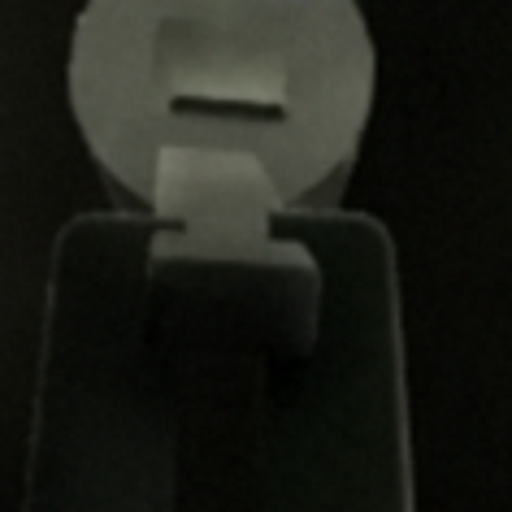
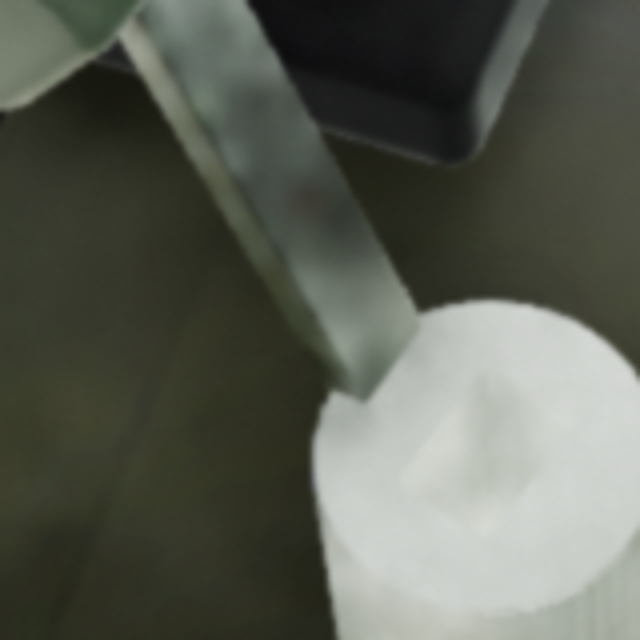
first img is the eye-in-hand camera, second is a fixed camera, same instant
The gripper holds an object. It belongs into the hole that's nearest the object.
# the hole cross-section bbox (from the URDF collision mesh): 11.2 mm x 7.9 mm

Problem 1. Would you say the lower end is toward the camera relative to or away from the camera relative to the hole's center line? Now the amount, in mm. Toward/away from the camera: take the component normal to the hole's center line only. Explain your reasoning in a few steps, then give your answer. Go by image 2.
Image 2: lower end at [375, 357], hole at [486, 451]
Image 1: lower end at [206, 176], hole at [220, 69]
Let g be the gap along the axis, d the offset away from image 2's camera, and s the offset to the right in image 2
s ≈ -7.0 mm
In image 2 it looks 7.2 mm out along the axis: 0.48 g + 0.88 d + 0.02 s = 7.2
In image 1 it looks -8.2 mm out along the axis: 0.24 g - 0.52 d + 0.82 s = -8.2
Solving: g = 3.6 mm, d = 6.4 mm
Answer: 6.4 mm away

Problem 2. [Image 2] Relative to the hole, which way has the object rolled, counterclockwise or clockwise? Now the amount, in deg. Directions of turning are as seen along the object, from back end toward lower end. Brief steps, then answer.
Across its lower end, its midline runs from [345, 398] to [404, 316]
Matched to the hole, that would run from [344, 397] to [405, 316]
So it's rolled about 1° counterclockwise
Answer: 1 deg counterclockwise

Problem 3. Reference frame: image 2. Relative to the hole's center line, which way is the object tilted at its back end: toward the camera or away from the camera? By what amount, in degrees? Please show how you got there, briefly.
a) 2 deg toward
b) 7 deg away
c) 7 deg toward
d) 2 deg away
Lower end at [375, 357]
30 mm back along its center line: [225, 95]
If it were straight, that would be at [344, 121]
The difference has a component of 49.4 px away from the camera
At about 12.8 px/mm, that's 49.4 / 12.8 = 3.9 mm
Its back end leans asin(3.9 / 30) = 7° that way, so its lower end points toward the camera
Answer: b

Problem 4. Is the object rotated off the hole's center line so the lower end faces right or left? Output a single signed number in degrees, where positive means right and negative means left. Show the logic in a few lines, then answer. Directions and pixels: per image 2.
Lower end at [375, 357]
30 mm back along its center line: [225, 95]
If it were straight, that would be at [344, 121]
The difference has a component of 116.9 px left
At about 15.38 px/mm, that's 116.9 / 15.38 = 7.6 mm
Its back end leans asin(7.6 / 30) = 15° that way, so its lower end points right
Answer: 15
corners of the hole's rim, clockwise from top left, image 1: [156, 16], [294, 27], [286, 123], [146, 110]
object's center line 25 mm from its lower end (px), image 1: [214, 216]
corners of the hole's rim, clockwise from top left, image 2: [485, 365], [578, 420], [487, 539], [394, 482]
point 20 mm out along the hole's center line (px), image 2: [473, 303]
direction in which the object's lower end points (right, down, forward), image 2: [0.33, 0.68, 0.66]
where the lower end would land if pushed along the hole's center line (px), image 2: [378, 382]
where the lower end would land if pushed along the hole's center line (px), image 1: [207, 184]

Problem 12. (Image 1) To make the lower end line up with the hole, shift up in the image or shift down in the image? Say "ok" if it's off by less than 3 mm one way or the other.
up
